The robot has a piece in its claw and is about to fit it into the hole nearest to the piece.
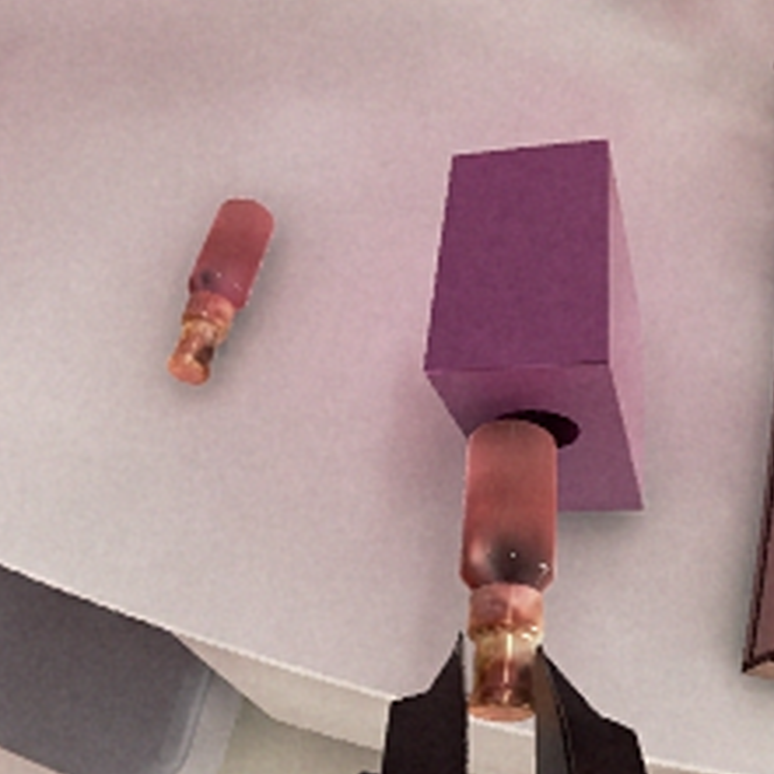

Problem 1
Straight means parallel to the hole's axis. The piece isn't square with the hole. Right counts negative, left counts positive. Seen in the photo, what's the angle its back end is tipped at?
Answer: -2°
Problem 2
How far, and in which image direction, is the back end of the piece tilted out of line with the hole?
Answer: 2° to the right
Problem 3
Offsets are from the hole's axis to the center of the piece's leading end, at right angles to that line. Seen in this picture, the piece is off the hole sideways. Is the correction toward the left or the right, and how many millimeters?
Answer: Toward the right, 4.7 mm
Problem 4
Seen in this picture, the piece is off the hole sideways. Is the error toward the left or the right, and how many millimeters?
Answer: Toward the left, 4.7 mm
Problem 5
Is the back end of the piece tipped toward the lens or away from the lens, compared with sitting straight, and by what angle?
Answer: Toward the lens, 8°
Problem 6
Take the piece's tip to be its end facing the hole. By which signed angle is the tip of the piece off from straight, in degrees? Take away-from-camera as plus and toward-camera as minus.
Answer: +8°
